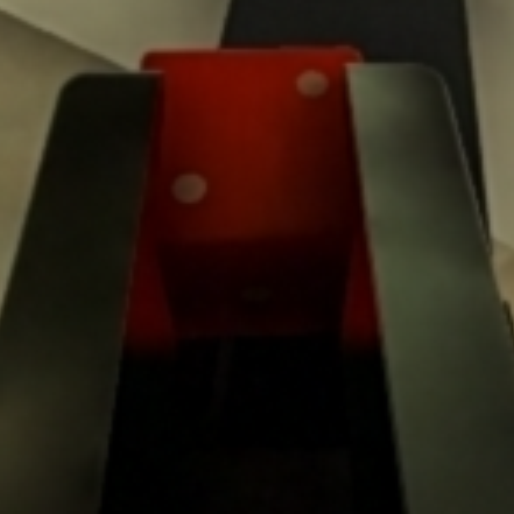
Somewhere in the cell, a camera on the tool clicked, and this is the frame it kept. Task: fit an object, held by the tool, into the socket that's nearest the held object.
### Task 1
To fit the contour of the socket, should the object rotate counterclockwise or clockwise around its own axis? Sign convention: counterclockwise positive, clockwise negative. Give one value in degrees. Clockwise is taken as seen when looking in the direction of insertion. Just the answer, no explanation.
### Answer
-7

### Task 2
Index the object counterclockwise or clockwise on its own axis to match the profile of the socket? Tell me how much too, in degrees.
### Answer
7° clockwise

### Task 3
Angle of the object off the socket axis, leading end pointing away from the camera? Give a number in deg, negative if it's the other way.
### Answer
14

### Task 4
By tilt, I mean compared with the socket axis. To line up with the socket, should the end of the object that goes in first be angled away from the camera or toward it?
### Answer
toward

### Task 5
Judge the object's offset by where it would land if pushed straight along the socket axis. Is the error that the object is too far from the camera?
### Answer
Yes

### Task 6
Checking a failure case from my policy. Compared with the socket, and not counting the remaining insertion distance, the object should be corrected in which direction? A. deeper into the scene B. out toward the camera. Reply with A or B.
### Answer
B

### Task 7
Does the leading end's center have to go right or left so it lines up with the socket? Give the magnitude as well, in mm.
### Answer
5.8 mm right

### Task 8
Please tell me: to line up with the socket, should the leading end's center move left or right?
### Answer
right

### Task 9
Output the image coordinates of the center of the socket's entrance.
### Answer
[324, 352]

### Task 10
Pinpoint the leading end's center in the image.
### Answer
[256, 248]

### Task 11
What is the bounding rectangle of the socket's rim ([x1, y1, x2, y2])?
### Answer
[203, 267, 433, 455]

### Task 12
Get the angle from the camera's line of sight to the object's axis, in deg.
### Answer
29

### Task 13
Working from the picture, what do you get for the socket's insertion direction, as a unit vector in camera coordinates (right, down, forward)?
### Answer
[-0.02, 0.74, 0.67]

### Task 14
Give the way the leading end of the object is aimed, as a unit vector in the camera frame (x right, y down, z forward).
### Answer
[-0.03, 0.55, 0.83]

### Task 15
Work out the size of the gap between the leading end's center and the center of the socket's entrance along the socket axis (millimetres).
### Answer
9.8

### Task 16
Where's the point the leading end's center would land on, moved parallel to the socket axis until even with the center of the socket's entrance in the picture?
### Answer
[258, 324]

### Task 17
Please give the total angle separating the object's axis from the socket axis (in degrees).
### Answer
14
